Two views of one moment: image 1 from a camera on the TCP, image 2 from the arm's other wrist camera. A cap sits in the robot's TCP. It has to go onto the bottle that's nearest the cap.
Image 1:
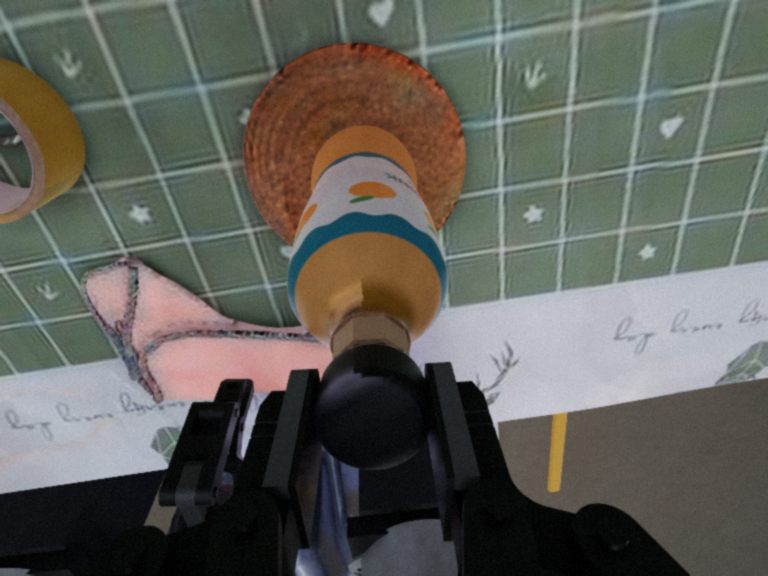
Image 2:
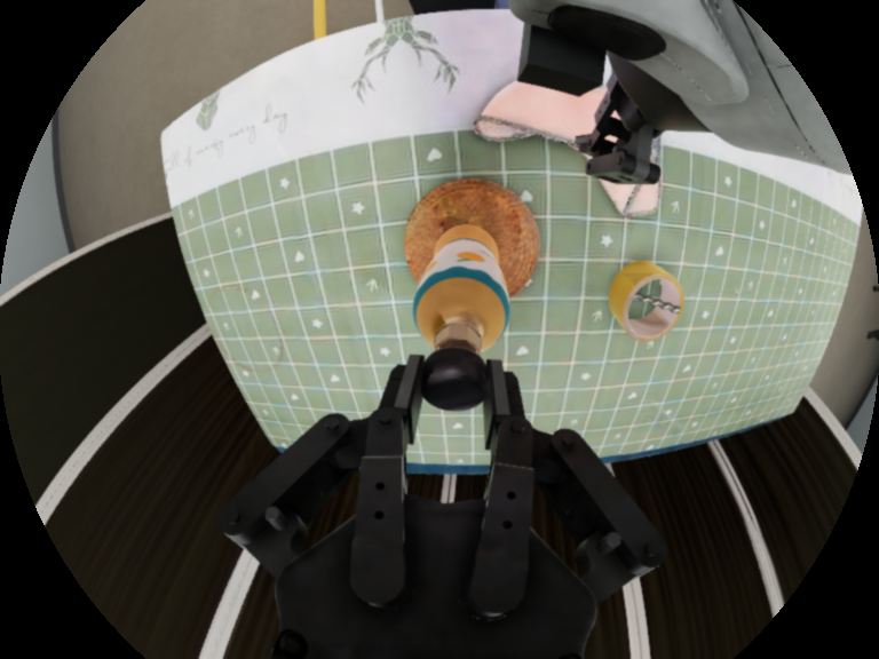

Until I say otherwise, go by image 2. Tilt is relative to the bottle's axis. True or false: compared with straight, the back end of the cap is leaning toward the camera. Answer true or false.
false
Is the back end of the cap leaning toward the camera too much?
No
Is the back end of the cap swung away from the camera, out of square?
Yes
